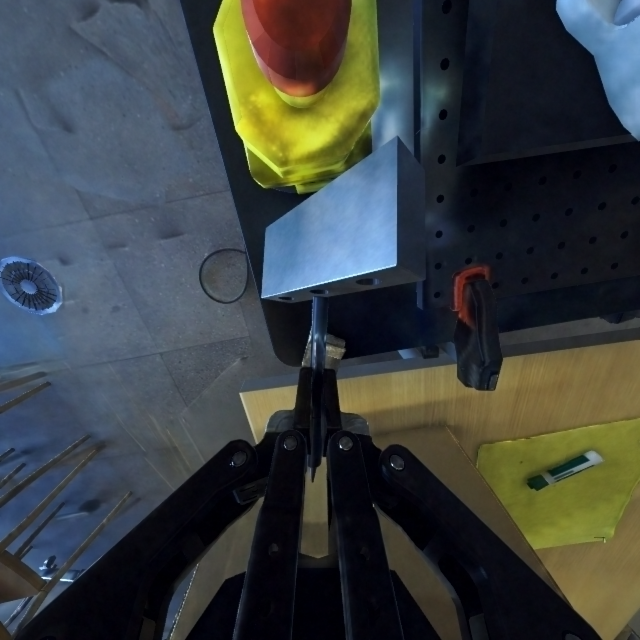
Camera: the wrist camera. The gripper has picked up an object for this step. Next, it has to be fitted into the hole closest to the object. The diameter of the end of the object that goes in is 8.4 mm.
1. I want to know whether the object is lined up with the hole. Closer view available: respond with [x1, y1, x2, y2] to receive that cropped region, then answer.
[270, 260, 370, 360]
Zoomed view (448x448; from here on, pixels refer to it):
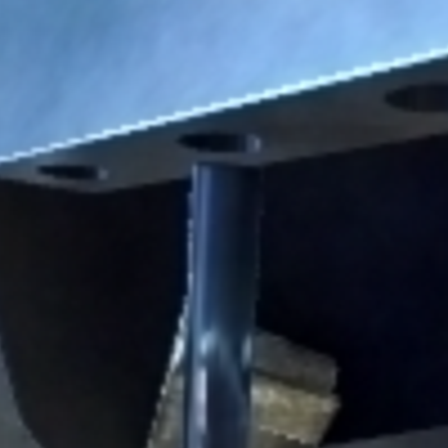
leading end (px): (228, 164)
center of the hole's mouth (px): (222, 142)
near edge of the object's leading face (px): (228, 165)
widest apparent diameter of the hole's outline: 93 px
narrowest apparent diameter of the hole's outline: 20 px
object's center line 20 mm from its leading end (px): (220, 326)
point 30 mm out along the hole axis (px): (213, 376)
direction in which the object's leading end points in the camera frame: [0.05, -0.99, -0.14]
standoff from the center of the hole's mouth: 4 mm
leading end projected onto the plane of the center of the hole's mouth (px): (229, 128)
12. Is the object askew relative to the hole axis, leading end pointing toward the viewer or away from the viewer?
toward
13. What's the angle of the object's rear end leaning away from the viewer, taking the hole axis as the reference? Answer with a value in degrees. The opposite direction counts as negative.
14
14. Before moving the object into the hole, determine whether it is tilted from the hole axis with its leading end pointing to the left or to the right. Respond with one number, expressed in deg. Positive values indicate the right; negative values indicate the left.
0
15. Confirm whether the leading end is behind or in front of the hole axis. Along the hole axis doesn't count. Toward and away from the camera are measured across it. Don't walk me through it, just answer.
in front
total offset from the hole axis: 8 mm
